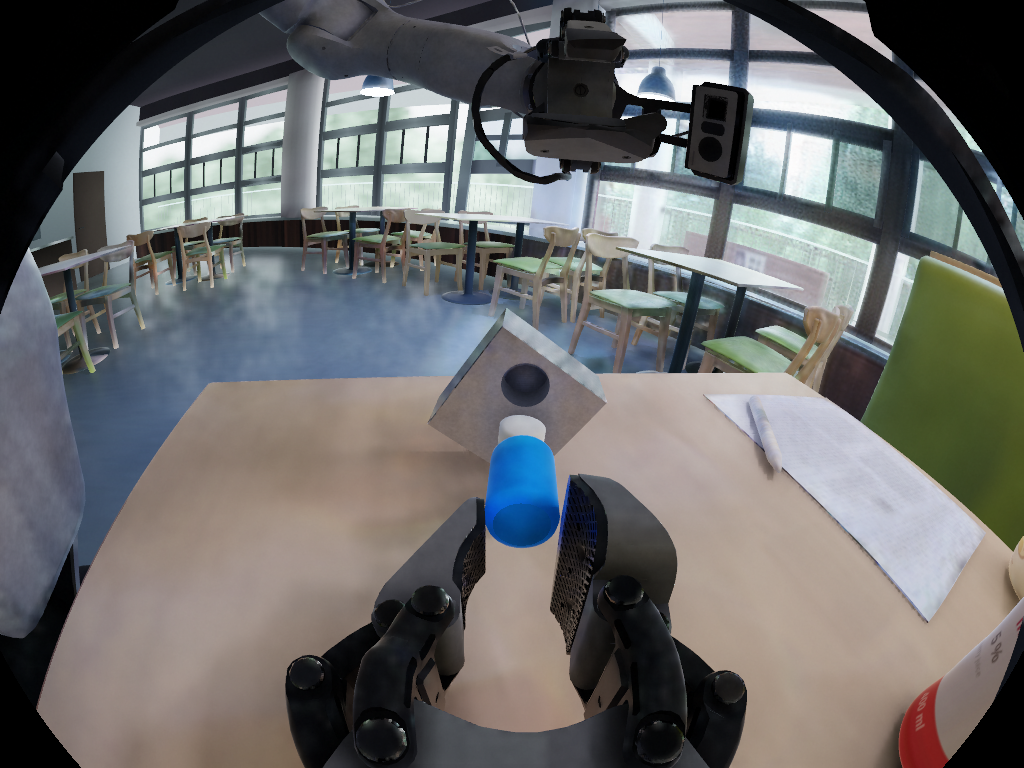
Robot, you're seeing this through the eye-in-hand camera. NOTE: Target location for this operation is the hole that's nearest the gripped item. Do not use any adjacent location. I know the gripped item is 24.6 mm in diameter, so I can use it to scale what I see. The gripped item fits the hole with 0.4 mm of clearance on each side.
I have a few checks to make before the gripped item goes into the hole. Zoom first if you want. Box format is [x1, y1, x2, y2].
[390, 310, 680, 600]
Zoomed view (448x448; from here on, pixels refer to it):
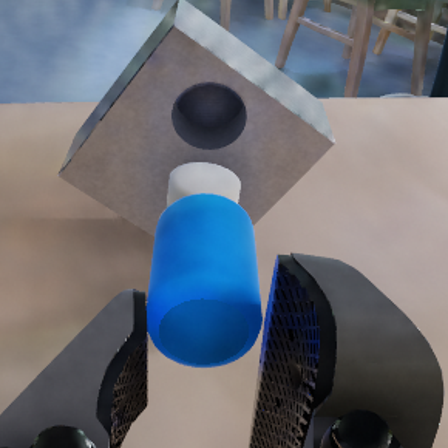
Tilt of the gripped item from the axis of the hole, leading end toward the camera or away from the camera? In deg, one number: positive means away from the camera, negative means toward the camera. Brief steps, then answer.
If it were straight, the gripped item would be seen about 38° from end-on
It's seen about 33° from end-on
Its rear end leans 38 - 33 = 5° toward the camera, so its leading end points away from the camera
So: 5
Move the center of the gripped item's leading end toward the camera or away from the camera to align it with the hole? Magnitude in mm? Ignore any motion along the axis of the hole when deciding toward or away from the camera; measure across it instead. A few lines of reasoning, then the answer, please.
Leading end at (204, 235), hole at (209, 116)
Gap along the axis ≈ 62.8 mm
Pushed straight in, it lands at (209, 121)
Its miss has a component of 4.9 px away from the camera
Scale that way ≈ 2.65 px/mm
Offset = 4.9 / 2.65 = 1.8 mm
So: Toward, 1.8 mm
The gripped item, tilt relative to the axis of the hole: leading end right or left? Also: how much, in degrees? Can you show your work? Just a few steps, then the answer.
Leading end at (204, 235)
30 mm back along its center line: (203, 313)
If it were straight, that would be at (201, 321)
The difference has a component of 2.5 px right
At about 4.78 px/mm, that's 2.5 / 4.78 = 0.5 mm
Its rear end leans asin(0.5 / 30) = 1° that way, so its leading end points left
So: Left, 1 deg
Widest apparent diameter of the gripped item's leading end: 98 px
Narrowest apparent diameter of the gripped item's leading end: 81 px
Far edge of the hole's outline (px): (207, 149)
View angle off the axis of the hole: 26 deg
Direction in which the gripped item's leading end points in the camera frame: [0.03, -0.38, 0.93]
